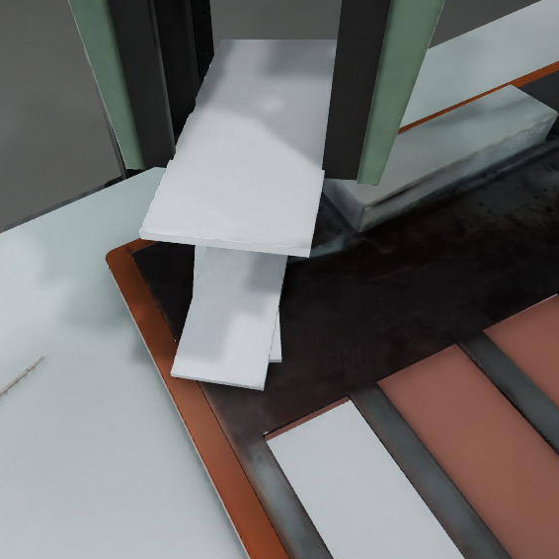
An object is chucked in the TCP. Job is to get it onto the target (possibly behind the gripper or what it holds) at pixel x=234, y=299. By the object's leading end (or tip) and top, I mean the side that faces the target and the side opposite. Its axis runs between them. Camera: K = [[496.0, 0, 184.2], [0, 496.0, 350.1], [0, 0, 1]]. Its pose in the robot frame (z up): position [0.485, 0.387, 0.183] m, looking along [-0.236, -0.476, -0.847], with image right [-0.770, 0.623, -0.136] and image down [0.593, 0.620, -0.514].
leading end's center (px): [256, 132]
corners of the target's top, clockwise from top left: [211, 227], [292, 233], [263, 388], [169, 373]
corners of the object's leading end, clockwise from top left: [221, 47], [348, 48], [308, 257], [141, 238]
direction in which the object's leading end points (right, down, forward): [0.13, 0.52, 0.84]
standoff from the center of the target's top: 85.4 mm
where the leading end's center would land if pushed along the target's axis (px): [259, 328]

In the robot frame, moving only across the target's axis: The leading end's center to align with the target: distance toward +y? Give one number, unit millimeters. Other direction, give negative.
-17.3

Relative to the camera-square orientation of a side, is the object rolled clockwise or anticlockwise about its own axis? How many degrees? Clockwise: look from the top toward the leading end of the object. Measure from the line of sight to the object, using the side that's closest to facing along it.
clockwise, 11°

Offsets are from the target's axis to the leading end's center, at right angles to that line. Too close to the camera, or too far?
Too close.

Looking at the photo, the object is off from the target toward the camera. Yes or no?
Yes

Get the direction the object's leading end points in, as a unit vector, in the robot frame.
[0.01, 0.01, -1.00]

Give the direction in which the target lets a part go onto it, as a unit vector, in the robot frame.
[0.00, 0.00, -1.00]

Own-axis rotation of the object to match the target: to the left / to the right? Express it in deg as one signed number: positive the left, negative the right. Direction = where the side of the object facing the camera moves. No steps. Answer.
-1
